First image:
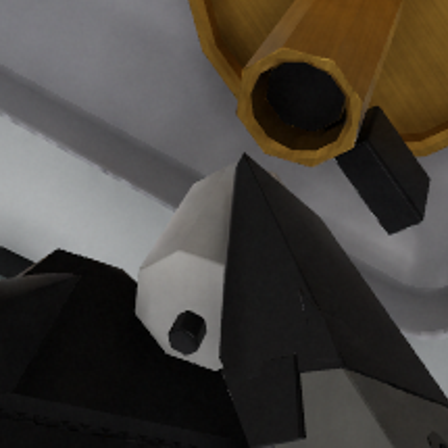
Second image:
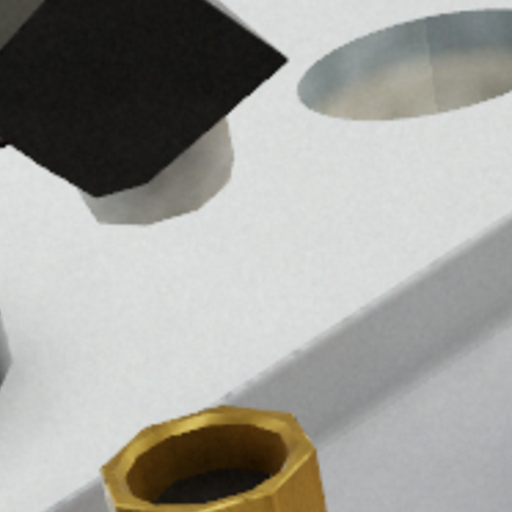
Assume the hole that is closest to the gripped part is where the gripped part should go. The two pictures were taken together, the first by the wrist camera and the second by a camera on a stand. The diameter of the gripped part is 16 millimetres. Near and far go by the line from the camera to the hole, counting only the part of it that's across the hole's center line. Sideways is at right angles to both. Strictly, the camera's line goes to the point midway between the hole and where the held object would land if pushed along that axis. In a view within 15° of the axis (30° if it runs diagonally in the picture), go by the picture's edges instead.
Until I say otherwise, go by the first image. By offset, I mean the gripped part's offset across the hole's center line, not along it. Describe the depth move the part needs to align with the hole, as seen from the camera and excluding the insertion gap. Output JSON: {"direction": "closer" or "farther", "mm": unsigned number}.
{"direction": "farther", "mm": 2.1}
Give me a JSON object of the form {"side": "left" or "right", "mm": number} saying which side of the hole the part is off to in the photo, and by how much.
{"side": "right", "mm": 0.7}
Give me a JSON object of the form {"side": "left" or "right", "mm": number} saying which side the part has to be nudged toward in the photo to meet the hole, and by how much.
{"side": "left", "mm": 0.7}
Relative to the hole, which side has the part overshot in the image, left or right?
Right
